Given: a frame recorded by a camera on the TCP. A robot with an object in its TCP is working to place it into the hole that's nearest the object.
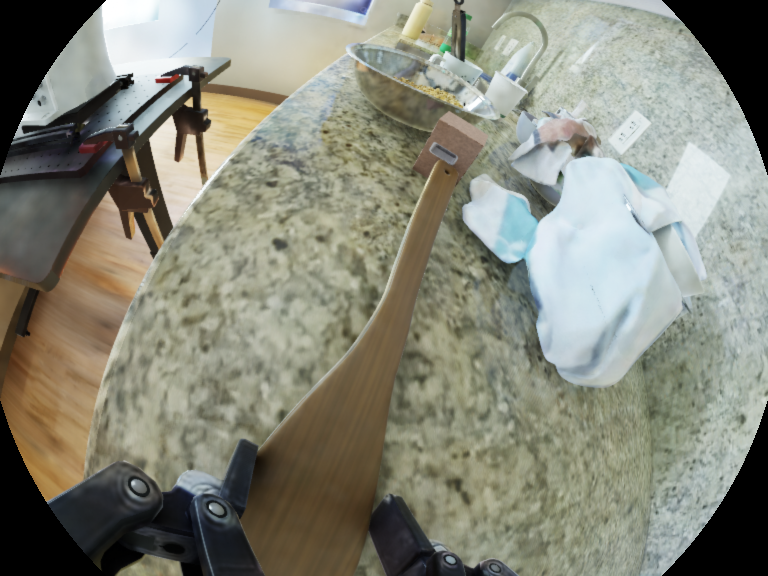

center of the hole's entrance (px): (443, 153)
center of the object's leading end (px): (447, 167)
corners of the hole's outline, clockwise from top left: (435, 142), (457, 156), (451, 164), (430, 151)
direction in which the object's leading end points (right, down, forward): [0.34, -0.75, 0.57]
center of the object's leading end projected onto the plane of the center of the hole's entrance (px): (449, 164)
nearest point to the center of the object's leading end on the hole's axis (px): (441, 156)

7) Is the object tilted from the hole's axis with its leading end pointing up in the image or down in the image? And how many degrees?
up, 3°

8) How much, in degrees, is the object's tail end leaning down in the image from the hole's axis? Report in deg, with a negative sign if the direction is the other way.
3

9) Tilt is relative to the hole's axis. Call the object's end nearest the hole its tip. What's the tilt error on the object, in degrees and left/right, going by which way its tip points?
4° left

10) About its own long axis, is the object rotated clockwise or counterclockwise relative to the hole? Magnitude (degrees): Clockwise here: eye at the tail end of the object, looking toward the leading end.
clockwise, 9°

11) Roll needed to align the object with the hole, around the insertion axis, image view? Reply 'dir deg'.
ccw 9

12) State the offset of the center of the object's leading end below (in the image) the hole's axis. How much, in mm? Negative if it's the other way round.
9.9
